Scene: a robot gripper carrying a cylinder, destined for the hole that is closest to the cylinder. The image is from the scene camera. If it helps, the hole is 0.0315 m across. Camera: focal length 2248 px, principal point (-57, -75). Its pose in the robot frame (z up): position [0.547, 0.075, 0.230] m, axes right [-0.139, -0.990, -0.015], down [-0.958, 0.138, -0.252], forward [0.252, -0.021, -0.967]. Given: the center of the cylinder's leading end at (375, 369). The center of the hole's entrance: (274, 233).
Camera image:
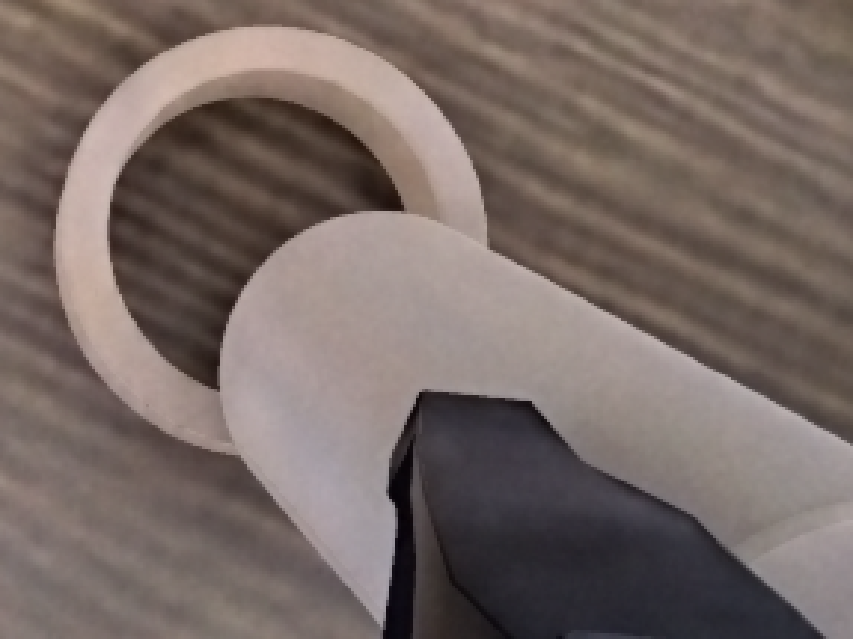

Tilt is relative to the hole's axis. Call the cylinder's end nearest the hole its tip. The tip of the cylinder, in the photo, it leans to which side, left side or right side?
left

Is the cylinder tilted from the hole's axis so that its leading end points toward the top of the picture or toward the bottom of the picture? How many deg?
up, 16.8 degrees

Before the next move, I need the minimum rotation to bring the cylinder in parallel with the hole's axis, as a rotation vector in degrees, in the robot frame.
[-4, 18, 0]

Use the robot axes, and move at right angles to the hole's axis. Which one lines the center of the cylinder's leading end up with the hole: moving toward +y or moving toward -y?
+y

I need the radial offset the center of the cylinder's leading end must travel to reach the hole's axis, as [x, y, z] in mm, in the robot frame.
[14.0, 6.0, 0.0]

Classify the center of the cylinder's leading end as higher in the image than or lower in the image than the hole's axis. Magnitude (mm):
lower, 13 mm

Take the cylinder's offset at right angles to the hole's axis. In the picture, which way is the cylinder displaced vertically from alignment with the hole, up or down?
Down

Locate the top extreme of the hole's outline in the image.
(268, 68)

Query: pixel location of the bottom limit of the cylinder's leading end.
(369, 528)

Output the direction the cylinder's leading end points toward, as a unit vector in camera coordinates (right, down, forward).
[-0.10, -0.04, 0.99]

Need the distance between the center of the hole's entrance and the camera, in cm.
21.8 cm

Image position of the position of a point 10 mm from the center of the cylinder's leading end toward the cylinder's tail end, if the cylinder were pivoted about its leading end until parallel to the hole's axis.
(395, 362)

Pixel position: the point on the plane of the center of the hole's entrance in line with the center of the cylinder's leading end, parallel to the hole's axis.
(364, 373)

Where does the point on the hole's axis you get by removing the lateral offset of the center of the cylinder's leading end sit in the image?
(282, 225)

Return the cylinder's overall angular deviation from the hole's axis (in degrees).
18.2 degrees
